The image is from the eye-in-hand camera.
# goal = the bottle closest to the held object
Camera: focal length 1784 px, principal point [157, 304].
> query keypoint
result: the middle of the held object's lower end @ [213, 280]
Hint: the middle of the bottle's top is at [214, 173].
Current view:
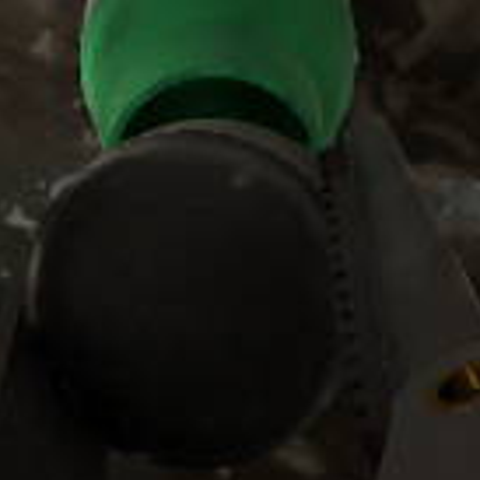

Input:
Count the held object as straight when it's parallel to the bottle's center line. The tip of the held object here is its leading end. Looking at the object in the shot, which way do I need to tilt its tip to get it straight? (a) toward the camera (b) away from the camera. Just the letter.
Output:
a
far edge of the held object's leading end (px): [201, 437]

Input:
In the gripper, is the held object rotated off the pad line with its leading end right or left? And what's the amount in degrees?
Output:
right, 1 degree

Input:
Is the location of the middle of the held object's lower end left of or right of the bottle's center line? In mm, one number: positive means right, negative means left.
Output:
0
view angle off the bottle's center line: 24 degrees
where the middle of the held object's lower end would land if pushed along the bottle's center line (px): [215, 172]
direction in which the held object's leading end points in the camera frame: [0.18, -0.15, 0.97]

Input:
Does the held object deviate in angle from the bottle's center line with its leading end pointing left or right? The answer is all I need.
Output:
right

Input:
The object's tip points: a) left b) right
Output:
b
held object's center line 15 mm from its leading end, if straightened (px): [211, 347]
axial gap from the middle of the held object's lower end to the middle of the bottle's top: 30 mm
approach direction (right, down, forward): [0.04, -0.47, 0.88]
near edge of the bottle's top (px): [217, 65]
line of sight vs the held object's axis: 12 degrees
